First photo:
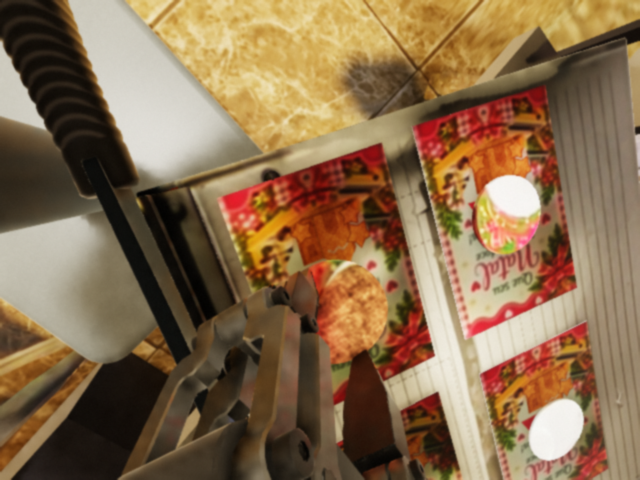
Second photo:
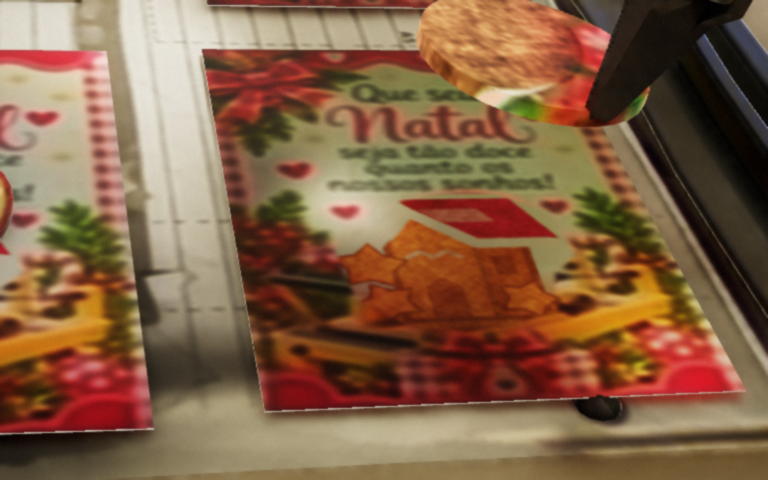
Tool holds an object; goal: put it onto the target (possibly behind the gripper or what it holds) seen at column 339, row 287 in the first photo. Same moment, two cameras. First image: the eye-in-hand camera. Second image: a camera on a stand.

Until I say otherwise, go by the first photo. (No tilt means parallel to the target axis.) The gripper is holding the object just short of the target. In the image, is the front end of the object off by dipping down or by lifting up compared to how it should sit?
up
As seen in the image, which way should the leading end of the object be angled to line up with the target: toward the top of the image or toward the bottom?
bottom
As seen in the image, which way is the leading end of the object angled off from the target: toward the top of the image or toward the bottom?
top
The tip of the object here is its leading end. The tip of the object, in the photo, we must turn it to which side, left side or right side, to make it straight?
left
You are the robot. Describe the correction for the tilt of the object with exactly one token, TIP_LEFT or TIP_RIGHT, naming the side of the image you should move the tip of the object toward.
TIP_LEFT
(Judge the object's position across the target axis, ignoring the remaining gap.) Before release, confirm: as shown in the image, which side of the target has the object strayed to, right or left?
Left
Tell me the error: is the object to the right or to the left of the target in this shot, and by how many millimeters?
To the left, 15.5 millimeters
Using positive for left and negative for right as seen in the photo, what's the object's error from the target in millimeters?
+15.5 mm
